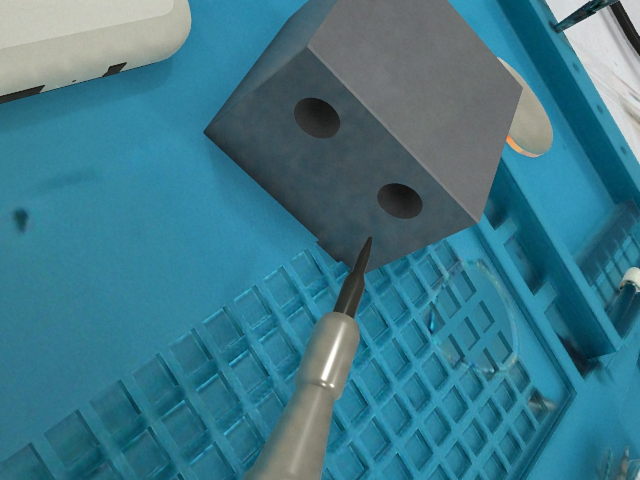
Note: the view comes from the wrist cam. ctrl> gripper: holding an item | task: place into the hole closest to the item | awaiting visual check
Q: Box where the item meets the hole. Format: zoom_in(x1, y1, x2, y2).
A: zoom_in(190, 110, 470, 390)
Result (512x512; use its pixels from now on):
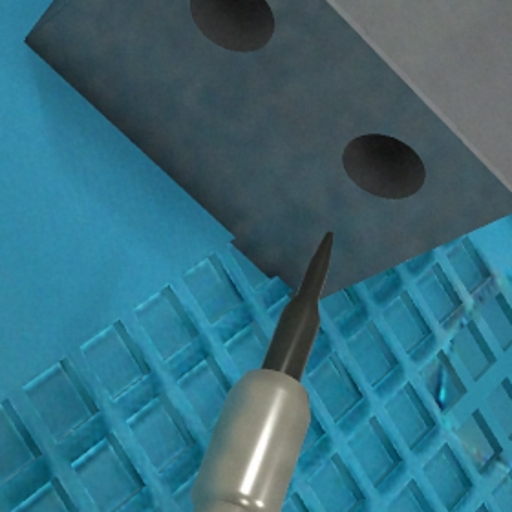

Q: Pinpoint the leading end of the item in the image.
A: (330, 233)

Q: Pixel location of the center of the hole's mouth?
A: (383, 167)

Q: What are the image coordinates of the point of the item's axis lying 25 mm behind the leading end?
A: (251, 457)

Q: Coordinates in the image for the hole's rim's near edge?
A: (396, 138)

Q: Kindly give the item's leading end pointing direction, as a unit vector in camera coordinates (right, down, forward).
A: [0.31, -0.76, 0.57]

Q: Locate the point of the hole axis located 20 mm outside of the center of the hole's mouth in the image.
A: (319, 314)

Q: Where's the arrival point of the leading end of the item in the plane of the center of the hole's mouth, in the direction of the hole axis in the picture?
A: (357, 172)

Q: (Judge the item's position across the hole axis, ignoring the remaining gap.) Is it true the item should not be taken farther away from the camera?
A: Yes

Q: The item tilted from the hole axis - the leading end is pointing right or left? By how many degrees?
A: left, 4°

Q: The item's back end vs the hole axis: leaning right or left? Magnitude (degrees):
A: right, 4°

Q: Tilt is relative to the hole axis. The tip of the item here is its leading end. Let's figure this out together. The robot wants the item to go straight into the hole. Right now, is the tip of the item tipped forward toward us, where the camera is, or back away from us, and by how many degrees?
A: Forward toward us, 5 degrees.

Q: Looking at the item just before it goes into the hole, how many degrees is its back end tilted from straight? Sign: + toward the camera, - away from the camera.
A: -5°

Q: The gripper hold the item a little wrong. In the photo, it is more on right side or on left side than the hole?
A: Left side

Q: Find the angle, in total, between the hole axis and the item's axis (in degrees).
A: 6°
